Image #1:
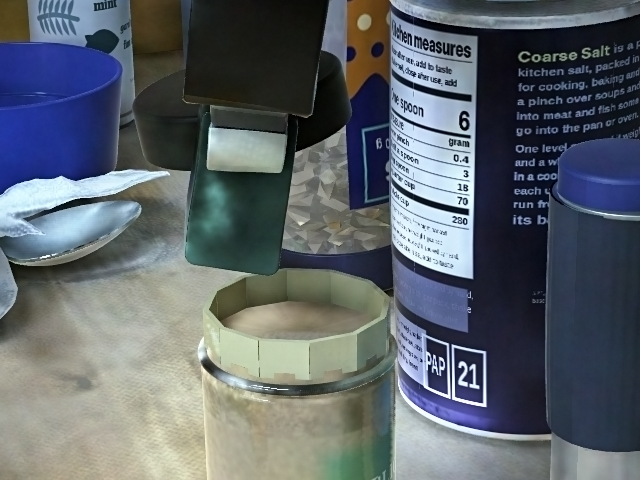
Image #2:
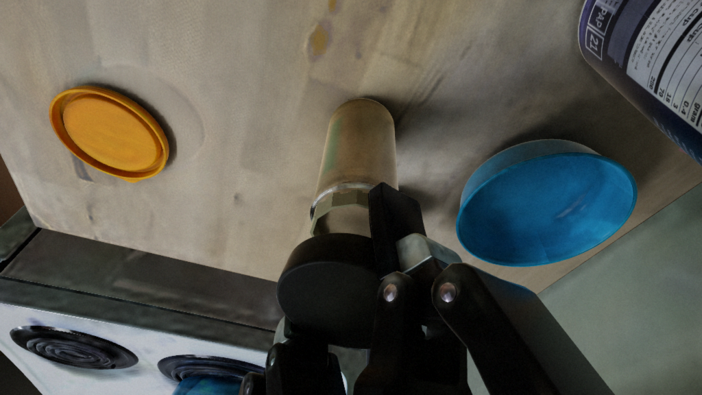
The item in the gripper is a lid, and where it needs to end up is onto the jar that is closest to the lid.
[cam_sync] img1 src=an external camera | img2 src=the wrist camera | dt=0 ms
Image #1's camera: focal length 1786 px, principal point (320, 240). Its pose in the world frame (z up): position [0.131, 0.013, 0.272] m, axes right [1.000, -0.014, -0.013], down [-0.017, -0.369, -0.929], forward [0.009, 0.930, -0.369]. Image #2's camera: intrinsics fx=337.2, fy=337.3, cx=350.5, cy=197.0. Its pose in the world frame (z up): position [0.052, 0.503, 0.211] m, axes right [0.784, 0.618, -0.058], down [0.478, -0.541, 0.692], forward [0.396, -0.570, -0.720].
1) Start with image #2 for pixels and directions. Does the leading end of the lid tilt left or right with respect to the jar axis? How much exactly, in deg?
8° right
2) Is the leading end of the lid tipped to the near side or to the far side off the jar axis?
Far side
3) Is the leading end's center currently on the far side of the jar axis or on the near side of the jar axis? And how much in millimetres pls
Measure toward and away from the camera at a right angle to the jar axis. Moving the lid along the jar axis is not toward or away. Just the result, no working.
18.2 mm to the near side
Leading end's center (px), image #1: (248, 133)
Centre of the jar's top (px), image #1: (296, 303)
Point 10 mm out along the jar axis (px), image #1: (296, 264)
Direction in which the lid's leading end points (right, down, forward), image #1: [0.19, 0.91, 0.37]
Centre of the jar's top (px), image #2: (354, 235)
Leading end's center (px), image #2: (351, 280)
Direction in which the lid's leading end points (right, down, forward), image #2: [0.20, -0.60, 0.78]
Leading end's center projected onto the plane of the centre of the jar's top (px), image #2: (355, 209)
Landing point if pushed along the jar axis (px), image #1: (252, 280)
